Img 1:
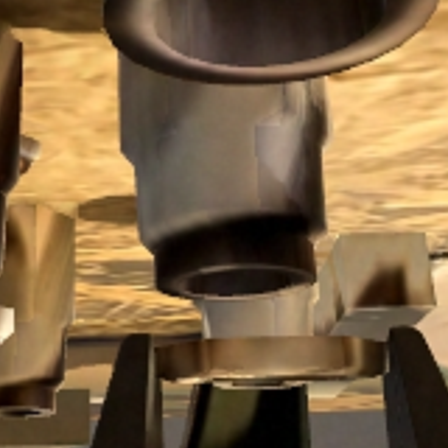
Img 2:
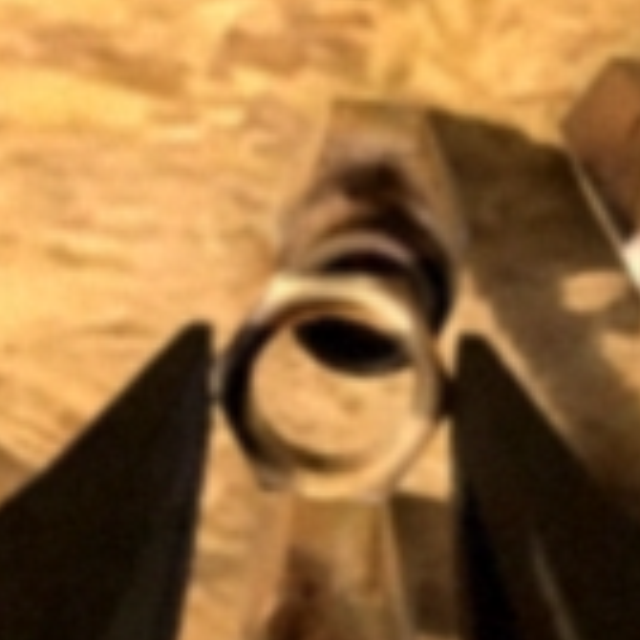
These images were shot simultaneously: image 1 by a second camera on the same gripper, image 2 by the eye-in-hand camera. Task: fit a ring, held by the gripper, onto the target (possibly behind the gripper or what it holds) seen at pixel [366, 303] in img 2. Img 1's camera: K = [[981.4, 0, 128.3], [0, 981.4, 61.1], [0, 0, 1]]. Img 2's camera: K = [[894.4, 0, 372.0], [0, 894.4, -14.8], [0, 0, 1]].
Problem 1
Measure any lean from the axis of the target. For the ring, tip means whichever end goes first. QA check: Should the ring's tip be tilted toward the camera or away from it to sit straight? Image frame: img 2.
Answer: The tip should be tilted 5.5° toward the camera.
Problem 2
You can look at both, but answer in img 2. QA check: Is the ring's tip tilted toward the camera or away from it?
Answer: The tip is tilted 5.5° away from the camera.
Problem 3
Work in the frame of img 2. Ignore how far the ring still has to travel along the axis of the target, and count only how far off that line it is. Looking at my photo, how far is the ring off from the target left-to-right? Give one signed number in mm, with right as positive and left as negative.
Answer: -3.5 mm
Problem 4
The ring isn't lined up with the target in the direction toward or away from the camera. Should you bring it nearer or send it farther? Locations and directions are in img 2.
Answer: Nearer
